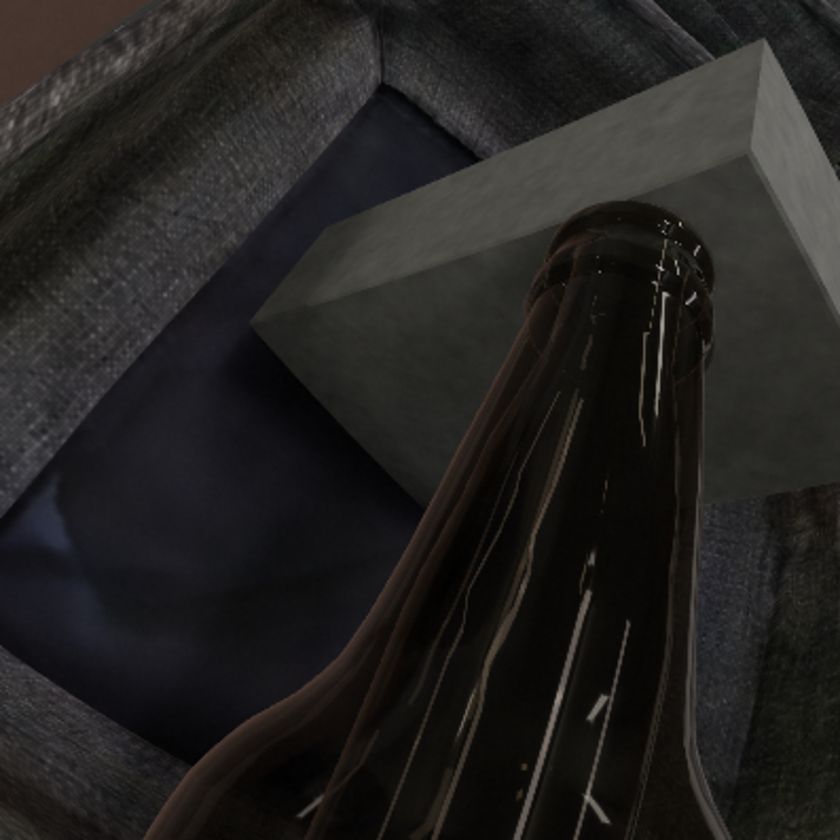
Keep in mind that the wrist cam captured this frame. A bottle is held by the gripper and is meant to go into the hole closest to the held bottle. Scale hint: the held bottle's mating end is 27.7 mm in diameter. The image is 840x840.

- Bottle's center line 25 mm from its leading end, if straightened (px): [590, 381]

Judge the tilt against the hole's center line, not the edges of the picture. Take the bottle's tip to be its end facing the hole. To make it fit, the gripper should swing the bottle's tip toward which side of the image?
Right
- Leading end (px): [632, 261]

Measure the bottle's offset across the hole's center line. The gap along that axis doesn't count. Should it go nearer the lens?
No

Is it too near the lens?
Yes
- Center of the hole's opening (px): [615, 335]
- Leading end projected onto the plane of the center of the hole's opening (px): [634, 255]
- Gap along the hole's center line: 0.15 cm
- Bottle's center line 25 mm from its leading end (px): [604, 384]
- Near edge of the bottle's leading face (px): [651, 197]
